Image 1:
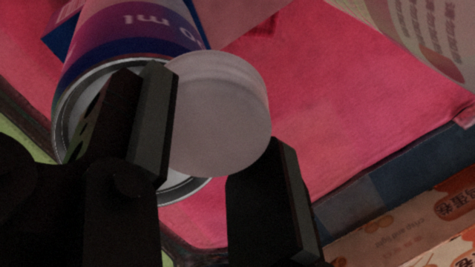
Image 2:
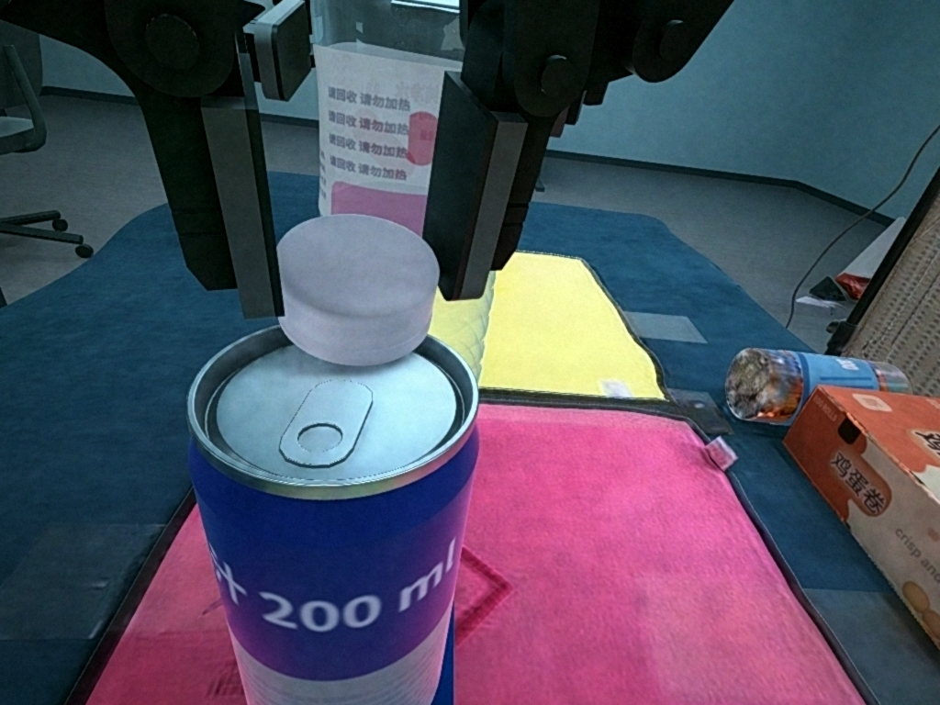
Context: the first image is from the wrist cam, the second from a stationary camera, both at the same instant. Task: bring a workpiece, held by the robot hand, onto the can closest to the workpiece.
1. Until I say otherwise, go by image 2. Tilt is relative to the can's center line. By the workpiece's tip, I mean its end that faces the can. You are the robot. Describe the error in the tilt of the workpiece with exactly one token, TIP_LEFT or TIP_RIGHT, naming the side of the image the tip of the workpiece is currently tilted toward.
TIP_LEFT
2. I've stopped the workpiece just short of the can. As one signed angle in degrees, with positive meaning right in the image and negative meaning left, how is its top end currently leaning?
2°
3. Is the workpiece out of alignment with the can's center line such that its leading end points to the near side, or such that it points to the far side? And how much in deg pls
far side, 14°
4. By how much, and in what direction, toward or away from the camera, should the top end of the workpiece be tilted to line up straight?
14° away from the camera
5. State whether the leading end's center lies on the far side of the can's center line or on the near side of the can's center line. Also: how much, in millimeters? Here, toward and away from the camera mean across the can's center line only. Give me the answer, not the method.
far side, 22.0 mm
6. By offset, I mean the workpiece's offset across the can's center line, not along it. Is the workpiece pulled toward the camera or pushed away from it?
pushed
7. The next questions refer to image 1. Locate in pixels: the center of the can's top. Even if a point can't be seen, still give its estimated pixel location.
[145, 135]
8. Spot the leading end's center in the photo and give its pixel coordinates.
[208, 100]
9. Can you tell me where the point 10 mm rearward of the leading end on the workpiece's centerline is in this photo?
[208, 123]
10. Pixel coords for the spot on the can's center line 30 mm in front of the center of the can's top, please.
[149, 199]
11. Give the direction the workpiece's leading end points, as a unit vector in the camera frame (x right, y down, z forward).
[-0.05, -0.66, 0.75]
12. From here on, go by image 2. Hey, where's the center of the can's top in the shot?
[343, 392]
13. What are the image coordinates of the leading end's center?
[357, 311]
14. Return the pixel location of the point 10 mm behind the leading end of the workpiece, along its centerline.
[359, 275]
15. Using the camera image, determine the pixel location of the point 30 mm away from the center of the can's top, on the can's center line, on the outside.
[340, 238]
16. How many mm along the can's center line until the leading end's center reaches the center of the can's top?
5.7 mm
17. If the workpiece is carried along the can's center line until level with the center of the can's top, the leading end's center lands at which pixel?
[357, 333]
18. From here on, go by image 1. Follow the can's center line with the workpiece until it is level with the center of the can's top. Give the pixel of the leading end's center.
[205, 91]
